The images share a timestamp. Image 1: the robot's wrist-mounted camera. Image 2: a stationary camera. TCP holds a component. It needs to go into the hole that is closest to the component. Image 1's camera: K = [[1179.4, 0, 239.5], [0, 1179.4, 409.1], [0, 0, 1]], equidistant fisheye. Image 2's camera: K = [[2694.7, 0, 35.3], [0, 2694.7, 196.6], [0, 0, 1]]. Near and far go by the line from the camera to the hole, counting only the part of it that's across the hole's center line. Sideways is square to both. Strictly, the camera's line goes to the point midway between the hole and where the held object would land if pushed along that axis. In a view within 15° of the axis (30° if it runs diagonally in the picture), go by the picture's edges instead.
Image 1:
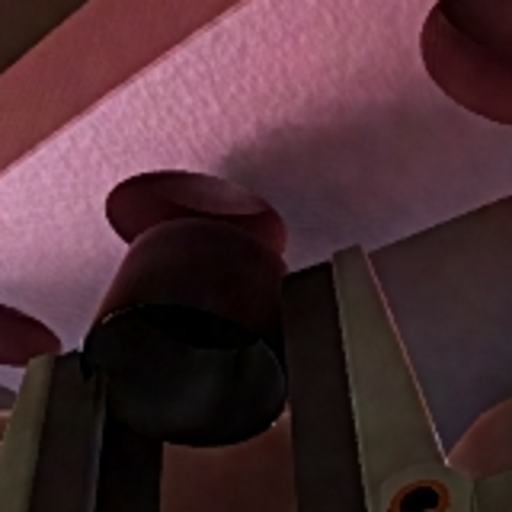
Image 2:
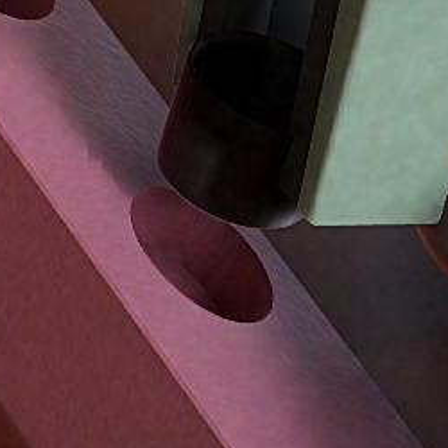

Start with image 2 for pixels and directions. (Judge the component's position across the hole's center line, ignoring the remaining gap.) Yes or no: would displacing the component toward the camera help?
Yes

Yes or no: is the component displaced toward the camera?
No

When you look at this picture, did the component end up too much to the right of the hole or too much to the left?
left

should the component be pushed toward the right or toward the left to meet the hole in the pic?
toward the right

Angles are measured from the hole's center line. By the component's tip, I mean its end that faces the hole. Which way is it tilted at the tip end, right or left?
right
